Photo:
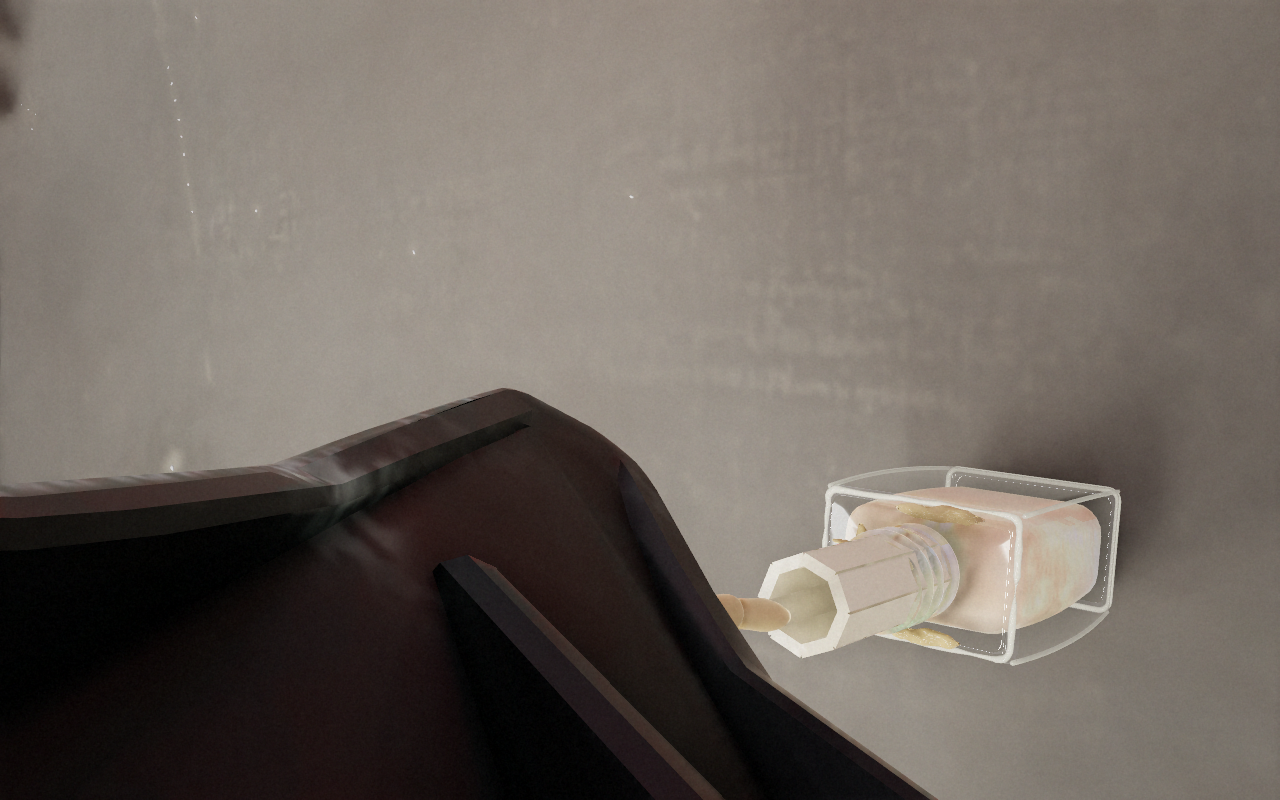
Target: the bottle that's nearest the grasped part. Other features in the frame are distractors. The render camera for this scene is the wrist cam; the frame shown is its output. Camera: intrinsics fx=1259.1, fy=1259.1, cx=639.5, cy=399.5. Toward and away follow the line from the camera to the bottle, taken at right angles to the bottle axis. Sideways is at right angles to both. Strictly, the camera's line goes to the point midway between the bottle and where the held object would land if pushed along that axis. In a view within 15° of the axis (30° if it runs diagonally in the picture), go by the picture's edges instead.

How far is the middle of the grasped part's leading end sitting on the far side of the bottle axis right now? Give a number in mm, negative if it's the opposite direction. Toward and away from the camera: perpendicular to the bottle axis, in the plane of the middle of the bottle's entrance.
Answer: -0.4

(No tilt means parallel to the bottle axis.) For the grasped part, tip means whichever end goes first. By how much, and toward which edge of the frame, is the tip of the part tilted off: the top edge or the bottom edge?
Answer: 10° toward the bottom edge

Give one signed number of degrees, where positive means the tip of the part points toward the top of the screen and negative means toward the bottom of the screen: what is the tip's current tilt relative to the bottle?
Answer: -10

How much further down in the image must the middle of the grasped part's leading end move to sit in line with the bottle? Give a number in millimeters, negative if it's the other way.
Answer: -0.3

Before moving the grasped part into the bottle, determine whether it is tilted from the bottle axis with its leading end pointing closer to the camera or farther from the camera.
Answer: farther

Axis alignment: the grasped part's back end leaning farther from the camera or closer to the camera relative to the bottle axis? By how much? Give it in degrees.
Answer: closer, 6°

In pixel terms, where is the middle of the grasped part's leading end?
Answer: (780, 615)

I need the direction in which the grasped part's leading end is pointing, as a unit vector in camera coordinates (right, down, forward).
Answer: [0.58, 0.16, 0.80]

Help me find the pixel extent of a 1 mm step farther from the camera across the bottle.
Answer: 8.0

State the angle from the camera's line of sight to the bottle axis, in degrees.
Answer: 32°

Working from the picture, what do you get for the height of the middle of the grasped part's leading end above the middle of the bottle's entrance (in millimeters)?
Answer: 5.3 mm

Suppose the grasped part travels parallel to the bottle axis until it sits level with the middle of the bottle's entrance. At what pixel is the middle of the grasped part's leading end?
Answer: (807, 607)
